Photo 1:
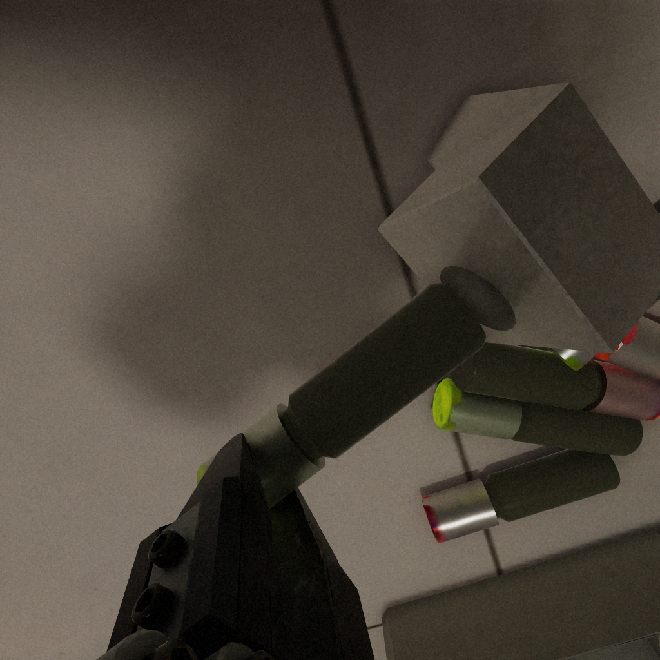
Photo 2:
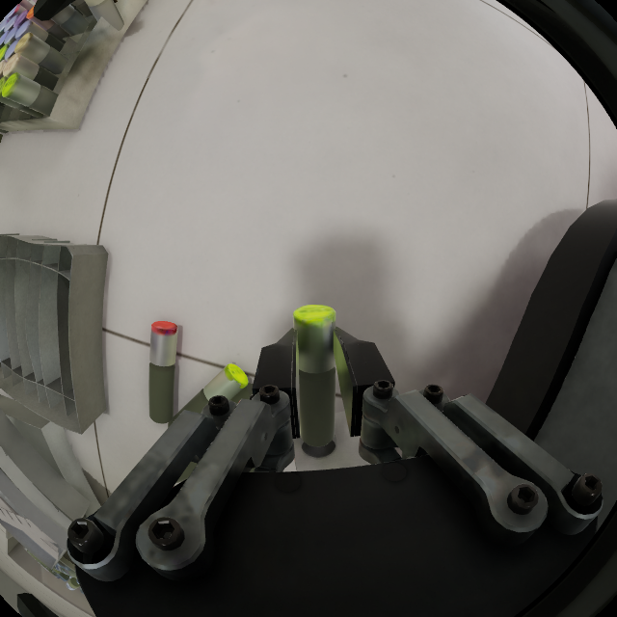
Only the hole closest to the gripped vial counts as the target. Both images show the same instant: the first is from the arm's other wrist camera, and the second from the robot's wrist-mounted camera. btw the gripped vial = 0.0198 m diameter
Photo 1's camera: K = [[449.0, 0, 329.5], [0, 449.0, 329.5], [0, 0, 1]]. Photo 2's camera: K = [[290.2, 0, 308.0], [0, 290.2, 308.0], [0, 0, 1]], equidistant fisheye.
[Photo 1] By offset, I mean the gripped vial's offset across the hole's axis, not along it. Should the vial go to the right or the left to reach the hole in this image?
The right

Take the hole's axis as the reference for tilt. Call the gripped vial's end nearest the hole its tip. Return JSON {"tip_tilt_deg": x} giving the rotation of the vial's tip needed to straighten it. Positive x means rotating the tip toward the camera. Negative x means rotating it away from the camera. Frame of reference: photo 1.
{"tip_tilt_deg": -14}

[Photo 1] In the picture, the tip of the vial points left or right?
right

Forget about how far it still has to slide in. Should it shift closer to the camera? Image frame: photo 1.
Yes

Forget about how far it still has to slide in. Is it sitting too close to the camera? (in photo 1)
No
